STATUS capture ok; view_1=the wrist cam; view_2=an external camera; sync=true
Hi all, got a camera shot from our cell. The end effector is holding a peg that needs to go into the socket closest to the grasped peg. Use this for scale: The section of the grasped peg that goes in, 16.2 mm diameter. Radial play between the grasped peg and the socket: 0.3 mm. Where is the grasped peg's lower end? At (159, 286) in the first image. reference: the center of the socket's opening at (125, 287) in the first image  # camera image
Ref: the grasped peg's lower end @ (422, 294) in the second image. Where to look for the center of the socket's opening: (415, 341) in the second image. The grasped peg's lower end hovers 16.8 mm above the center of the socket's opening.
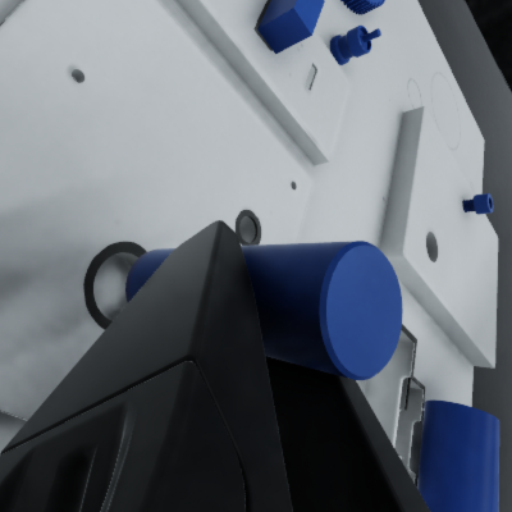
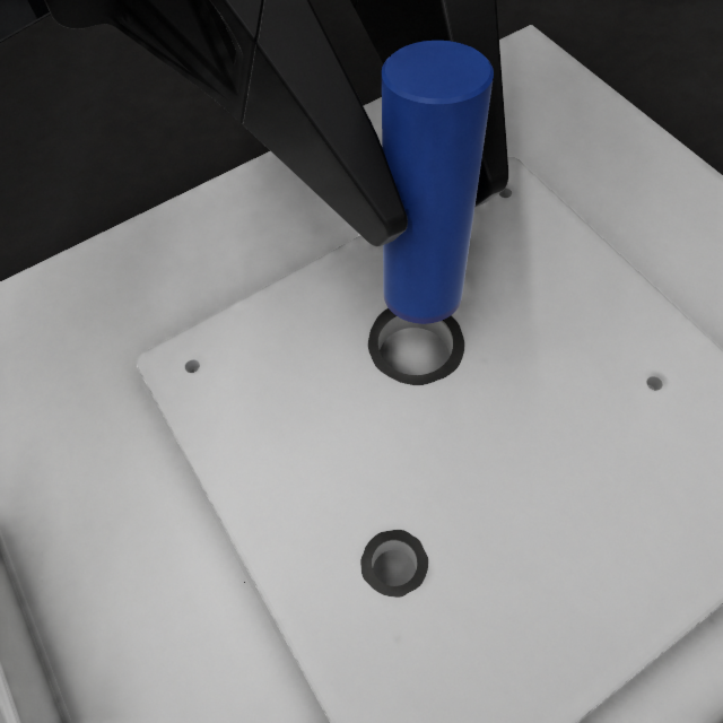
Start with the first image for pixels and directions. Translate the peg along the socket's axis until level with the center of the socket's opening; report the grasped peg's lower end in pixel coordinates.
(118, 287)

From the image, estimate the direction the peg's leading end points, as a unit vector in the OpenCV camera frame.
[-0.59, 0.09, 0.81]

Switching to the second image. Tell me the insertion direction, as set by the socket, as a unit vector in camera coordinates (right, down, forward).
[0.04, 0.47, 0.88]

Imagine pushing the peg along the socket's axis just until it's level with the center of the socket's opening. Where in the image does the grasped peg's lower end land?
(419, 335)

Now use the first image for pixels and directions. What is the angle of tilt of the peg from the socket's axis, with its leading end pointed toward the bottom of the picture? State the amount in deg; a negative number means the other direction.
-3

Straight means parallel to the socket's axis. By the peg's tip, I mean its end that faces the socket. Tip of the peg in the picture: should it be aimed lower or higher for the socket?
lower

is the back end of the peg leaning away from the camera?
no

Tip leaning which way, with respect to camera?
Away from the camera.

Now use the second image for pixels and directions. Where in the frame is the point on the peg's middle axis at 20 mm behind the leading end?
(427, 221)

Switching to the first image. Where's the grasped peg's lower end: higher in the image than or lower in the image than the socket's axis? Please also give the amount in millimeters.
0.0 mm

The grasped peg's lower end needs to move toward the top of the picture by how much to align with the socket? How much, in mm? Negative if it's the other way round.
0.0

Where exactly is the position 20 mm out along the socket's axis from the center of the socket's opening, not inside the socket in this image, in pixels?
(175, 286)

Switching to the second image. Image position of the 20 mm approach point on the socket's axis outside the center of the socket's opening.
(419, 292)

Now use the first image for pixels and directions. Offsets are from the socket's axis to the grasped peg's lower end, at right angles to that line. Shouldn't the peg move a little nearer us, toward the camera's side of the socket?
No

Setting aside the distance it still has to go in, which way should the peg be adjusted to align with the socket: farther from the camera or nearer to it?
Farther

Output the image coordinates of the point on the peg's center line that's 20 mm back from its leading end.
(216, 292)

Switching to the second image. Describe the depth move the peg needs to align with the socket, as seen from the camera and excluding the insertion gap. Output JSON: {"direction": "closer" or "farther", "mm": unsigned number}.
{"direction": "closer", "mm": 1.7}

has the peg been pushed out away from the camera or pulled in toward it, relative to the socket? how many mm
pushed out away from the camera, 1.7 mm
